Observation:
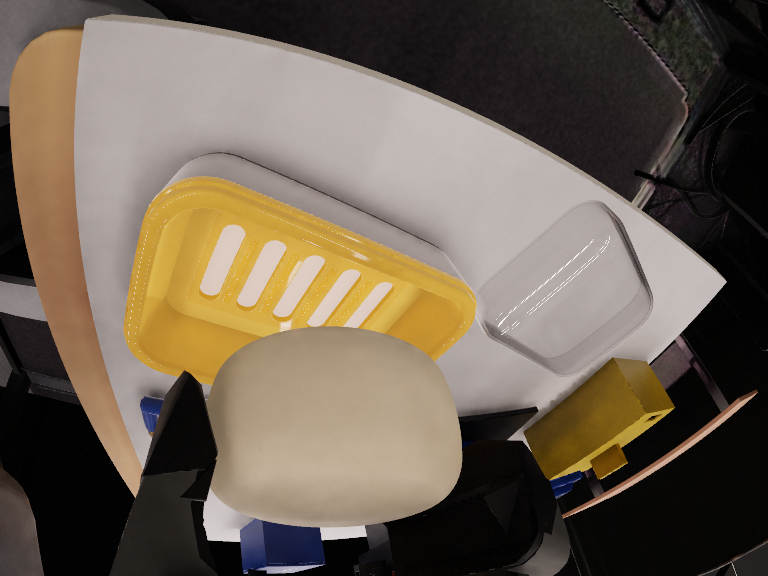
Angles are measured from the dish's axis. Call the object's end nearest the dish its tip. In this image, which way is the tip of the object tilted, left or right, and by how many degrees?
Right, 5.7 degrees
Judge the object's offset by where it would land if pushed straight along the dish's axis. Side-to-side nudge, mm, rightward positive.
-8 mm
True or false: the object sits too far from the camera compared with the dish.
False
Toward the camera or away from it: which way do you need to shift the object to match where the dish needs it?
Away
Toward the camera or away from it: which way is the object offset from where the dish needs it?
Toward
